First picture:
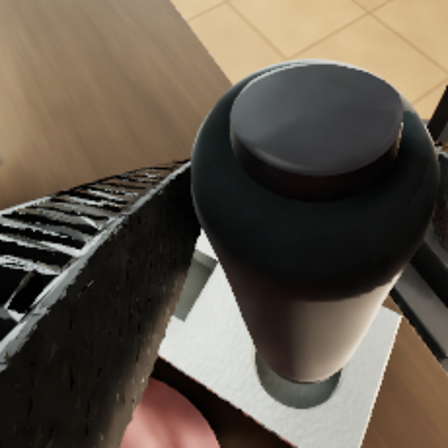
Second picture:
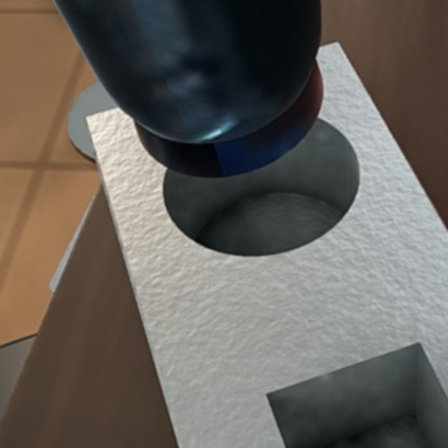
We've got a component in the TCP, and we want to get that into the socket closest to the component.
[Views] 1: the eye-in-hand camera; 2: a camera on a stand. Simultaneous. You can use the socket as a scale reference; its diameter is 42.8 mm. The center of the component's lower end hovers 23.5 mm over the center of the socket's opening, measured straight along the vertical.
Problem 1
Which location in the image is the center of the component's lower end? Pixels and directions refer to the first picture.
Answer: (303, 329)

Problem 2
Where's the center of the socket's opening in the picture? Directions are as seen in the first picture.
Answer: (300, 348)

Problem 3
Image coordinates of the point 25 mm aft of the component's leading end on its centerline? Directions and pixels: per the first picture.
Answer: (304, 309)

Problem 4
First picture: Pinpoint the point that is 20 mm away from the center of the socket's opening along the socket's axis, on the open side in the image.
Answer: (301, 342)

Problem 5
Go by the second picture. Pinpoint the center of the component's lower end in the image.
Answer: (228, 103)

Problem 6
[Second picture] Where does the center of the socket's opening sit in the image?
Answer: (260, 177)

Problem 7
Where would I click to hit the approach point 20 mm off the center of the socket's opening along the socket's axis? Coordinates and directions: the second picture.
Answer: (249, 108)

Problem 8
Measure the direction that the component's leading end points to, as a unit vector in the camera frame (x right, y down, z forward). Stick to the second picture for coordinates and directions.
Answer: [0.17, 0.47, 0.86]

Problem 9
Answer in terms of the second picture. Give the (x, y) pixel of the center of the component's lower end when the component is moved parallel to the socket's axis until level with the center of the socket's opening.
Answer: (244, 185)

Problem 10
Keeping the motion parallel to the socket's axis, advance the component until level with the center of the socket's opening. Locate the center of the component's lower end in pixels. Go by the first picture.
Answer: (302, 338)

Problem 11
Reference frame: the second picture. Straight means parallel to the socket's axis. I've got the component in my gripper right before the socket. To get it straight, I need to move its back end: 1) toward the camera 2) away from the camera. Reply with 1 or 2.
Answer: 2

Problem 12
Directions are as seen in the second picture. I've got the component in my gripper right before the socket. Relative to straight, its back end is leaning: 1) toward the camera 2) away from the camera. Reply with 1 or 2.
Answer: 1

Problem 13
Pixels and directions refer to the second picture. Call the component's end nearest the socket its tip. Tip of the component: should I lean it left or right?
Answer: Left.

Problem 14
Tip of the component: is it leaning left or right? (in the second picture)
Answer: Right.

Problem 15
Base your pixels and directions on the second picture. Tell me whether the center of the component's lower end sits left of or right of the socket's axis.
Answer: Left

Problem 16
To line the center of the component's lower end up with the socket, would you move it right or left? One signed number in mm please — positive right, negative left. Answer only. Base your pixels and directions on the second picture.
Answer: 3.7

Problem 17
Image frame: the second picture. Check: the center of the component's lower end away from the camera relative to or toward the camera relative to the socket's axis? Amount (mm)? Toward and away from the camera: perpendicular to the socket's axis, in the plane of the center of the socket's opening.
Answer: 1.5 mm toward

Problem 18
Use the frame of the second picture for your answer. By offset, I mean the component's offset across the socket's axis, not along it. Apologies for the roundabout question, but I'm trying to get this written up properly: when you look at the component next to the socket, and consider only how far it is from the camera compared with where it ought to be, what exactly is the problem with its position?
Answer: It's too close to the camera
